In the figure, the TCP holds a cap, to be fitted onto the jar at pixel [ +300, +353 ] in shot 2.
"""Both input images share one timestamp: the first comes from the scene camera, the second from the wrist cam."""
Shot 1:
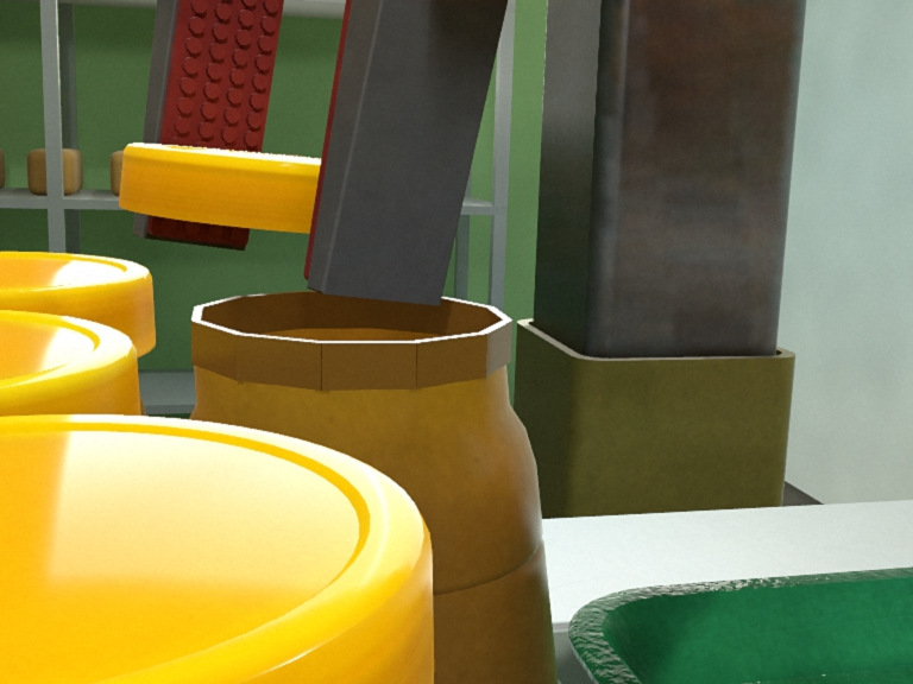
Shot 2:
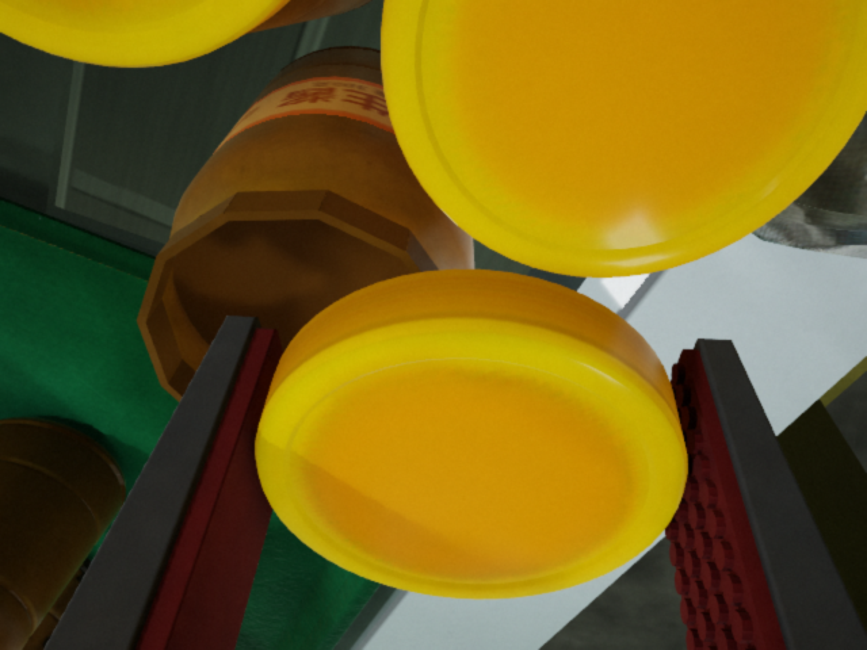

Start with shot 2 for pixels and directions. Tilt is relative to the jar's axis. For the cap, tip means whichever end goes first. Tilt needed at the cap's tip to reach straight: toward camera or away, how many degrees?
Away, 4°
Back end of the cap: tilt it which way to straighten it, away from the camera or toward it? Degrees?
Toward the camera, 4°
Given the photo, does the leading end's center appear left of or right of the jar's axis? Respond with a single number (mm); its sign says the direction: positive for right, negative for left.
27.7
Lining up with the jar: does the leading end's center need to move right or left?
left
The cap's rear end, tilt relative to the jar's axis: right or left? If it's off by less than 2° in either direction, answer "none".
none
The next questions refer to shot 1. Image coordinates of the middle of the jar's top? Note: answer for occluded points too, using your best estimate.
(352, 313)
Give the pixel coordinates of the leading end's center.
(287, 218)
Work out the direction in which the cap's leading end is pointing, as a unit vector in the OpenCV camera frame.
[-0.10, 0.98, 0.16]
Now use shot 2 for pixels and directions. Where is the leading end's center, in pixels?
(468, 432)
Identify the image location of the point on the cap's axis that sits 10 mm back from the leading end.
(466, 488)
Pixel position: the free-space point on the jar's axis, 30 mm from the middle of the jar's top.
(250, 500)
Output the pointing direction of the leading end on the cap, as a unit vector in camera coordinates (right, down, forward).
[0.07, -0.63, 0.77]
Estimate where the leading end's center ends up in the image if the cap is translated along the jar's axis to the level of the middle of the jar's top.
(468, 375)
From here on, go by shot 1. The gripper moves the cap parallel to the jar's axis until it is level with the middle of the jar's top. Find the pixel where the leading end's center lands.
(286, 290)
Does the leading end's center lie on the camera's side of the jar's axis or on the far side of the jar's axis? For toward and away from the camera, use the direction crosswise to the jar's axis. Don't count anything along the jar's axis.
far side
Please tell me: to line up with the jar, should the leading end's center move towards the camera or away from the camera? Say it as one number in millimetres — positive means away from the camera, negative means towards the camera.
-25.4
